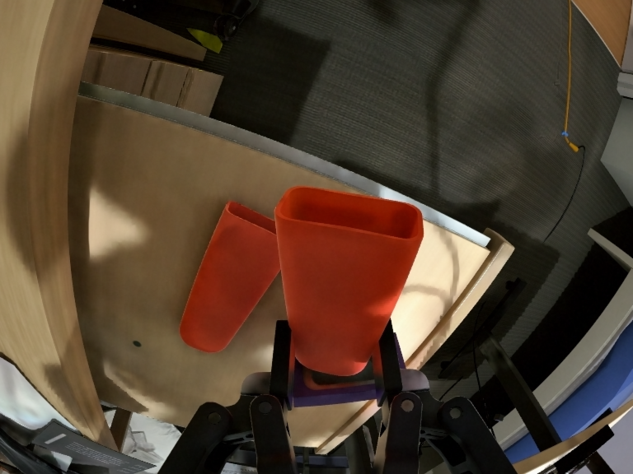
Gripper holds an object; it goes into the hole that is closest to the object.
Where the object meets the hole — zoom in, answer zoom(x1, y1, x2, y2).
zoom(170, 140, 420, 390)
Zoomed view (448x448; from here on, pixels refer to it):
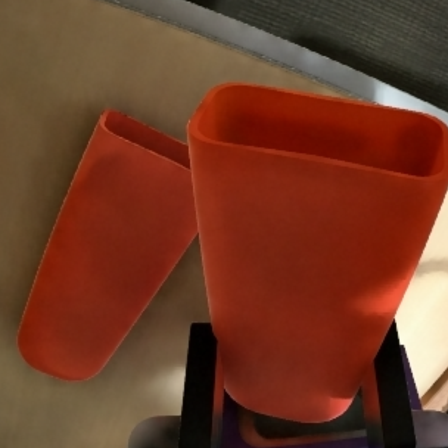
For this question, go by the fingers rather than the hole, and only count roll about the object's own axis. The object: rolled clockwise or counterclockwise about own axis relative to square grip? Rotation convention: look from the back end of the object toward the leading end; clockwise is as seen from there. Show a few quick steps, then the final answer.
Across its leading end, its midline runs from [255, 391] to [315, 404]
Square in the fingers, that would run from [254, 398] to [316, 398]
So it's rolled about 13° clockwise
Answer: clockwise
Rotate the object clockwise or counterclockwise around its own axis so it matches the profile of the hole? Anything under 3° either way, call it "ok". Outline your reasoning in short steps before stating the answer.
Across its leading end, its midline runs from [255, 391] to [315, 404]
Matched to the hole, that would run from [254, 400] to [316, 395]
So it's rolled about 19° clockwise
Answer: counterclockwise
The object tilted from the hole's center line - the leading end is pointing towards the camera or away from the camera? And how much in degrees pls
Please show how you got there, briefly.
Leading end at [285, 398]
50 mm back along its center line: [299, 308]
If it were straight, that would be at [301, 310]
The difference has a component of 1.6 px away from the camera
At about 3.42 px/mm, that's 1.6 / 3.42 = 0.5 mm
Its back end leans asin(0.5 / 50) = 1° that way, so its leading end points towards the camera
Answer: towards, 1°
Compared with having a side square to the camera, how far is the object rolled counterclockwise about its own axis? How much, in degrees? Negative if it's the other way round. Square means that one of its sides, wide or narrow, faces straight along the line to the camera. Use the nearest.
-5
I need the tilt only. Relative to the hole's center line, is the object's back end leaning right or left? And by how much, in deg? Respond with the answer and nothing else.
left, 1°
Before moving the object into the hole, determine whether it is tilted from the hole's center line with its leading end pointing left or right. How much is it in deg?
right, 1°
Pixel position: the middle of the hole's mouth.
[313, 406]
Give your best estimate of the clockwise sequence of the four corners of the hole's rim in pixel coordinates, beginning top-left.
[249, 383], [366, 372], [379, 427], [255, 441]
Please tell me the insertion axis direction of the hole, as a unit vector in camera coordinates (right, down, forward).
[-0.04, 0.75, 0.66]
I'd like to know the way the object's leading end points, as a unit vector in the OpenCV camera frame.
[-0.03, 0.76, 0.65]
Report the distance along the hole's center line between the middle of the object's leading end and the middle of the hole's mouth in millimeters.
2.9 mm
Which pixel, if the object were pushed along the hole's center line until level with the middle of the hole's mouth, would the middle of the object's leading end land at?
[284, 402]
